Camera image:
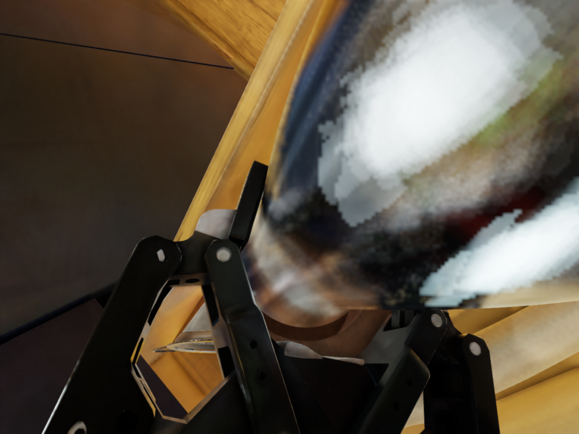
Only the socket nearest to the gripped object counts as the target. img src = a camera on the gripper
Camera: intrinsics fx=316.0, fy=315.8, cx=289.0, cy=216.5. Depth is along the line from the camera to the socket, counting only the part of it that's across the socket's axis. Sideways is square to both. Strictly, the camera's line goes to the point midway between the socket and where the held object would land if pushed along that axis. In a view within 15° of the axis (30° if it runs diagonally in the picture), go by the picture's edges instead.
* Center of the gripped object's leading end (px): (305, 252)
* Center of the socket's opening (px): (305, 267)
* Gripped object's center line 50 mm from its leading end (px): (347, 219)
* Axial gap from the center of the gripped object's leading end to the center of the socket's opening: 12 mm
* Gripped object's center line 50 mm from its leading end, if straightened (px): (329, 200)
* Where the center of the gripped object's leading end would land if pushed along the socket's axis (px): (301, 261)
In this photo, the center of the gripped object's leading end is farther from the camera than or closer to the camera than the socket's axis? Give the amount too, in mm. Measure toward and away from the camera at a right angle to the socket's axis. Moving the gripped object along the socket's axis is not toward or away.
Farther, 3 mm
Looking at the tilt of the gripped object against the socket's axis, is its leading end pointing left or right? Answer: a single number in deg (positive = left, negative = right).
11
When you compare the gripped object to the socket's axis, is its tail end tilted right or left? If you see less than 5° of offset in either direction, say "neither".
Right
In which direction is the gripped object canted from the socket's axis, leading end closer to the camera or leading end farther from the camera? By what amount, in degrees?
Farther, 4°
